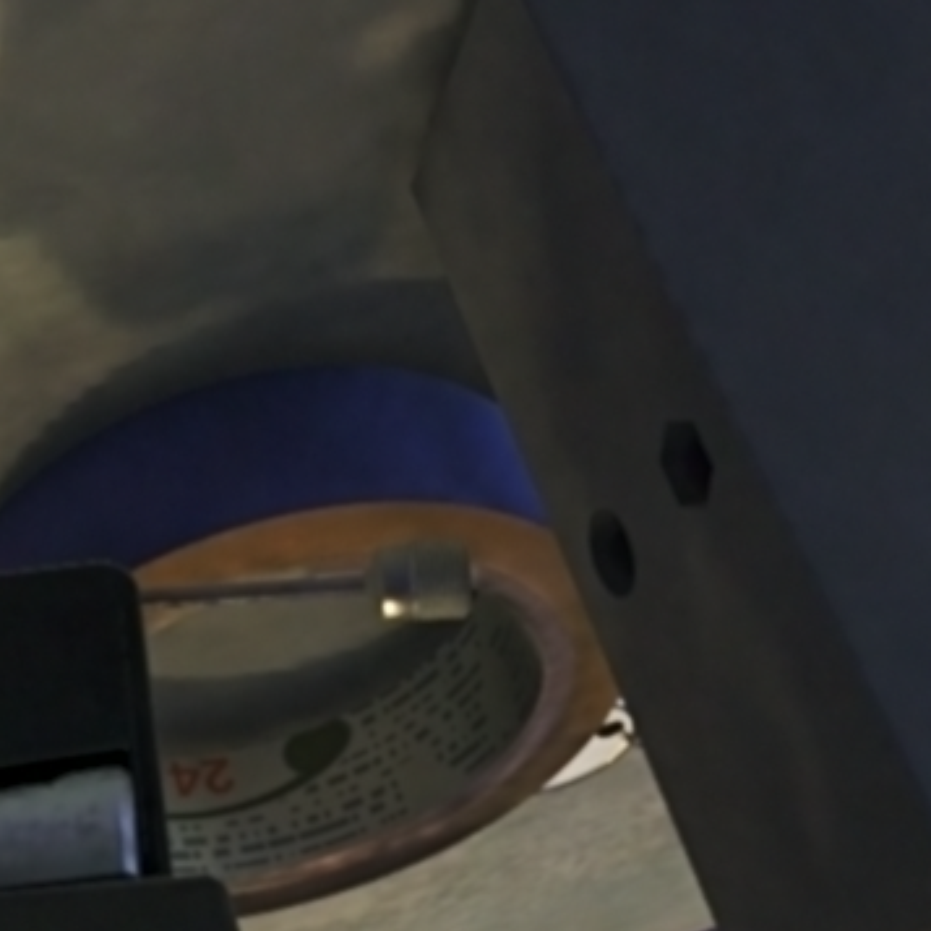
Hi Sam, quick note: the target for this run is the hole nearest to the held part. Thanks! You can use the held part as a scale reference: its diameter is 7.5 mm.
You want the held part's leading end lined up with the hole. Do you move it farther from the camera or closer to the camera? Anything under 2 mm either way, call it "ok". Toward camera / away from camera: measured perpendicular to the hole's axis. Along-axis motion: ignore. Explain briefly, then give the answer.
Leading end at (465, 577), hole at (611, 553)
Gap along the axis ≈ 12.1 mm
Pushed straight in, it lands at (584, 554)
Its miss has a component of 26.1 px farther from the camera
Scale that way ≈ 4.92 px/mm
Offset = 26.1 / 4.92 = 5.3 mm
Final answer: Closer
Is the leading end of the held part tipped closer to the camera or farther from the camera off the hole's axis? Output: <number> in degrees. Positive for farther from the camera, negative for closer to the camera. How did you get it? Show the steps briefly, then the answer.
If it were straight, the held part would be seen about 69° from end-on
It's seen about 80° from end-on
Its tail end leans 80 - 69 = 11° farther from the camera, so its leading end points closer to the camera
Final answer: -11
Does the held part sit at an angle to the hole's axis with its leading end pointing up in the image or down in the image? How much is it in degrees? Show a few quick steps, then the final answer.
Leading end at (465, 577)
30 mm back along its center line: (147, 598)
If it were straight, that would be at (156, 638)
The difference has a component of 42.0 px up in the image
At about 10.74 px/mm, that's 42.0 / 10.74 = 3.9 mm
Its tail end leans asin(3.9 / 30) = 7° that way, so its leading end points down in the image
Final answer: 7° down
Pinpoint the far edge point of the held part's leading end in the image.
(458, 580)
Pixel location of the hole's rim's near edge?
(633, 548)
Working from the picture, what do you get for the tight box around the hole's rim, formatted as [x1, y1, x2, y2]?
[588, 507, 636, 598]
